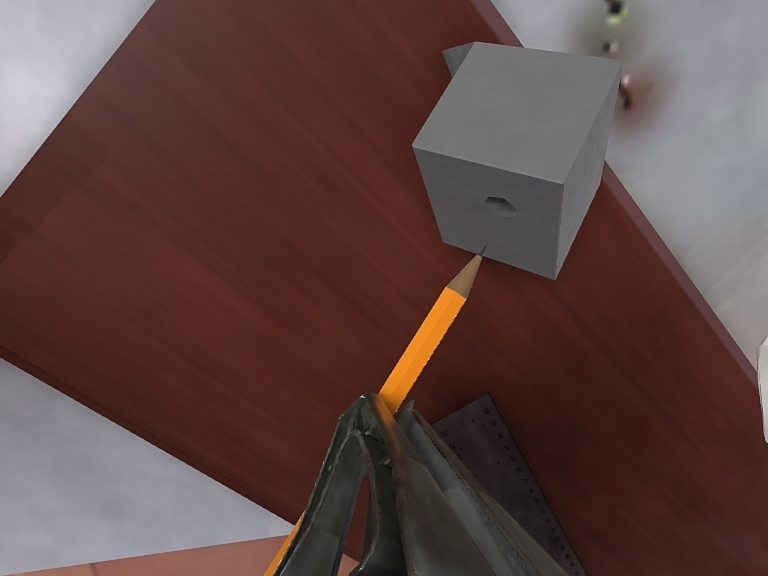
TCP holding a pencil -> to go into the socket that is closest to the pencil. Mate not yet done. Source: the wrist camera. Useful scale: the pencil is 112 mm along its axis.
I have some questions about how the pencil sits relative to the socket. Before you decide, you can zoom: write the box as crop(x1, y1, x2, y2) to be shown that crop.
crop(390, 150, 570, 330)
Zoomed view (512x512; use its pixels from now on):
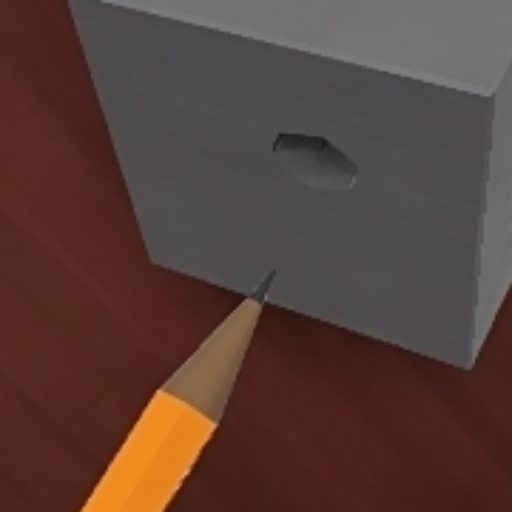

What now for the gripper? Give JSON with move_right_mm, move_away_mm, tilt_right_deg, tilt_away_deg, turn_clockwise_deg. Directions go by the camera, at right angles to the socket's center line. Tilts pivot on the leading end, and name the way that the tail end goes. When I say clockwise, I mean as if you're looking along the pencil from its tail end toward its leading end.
{"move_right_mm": -1.6, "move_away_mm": -2.1, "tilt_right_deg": 4, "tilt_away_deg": -12, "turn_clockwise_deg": 0}
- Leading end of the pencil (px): x=275, y=270
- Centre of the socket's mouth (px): x=314, y=162
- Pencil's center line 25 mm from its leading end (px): x=145, y=476
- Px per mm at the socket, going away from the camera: 5.0
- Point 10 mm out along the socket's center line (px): x=273, y=240
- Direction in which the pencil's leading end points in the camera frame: [0.54, -0.84, 0.05]
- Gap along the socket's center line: 12 mm
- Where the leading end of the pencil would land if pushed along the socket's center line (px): x=322, y=178
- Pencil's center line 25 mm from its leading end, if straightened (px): x=166, y=477
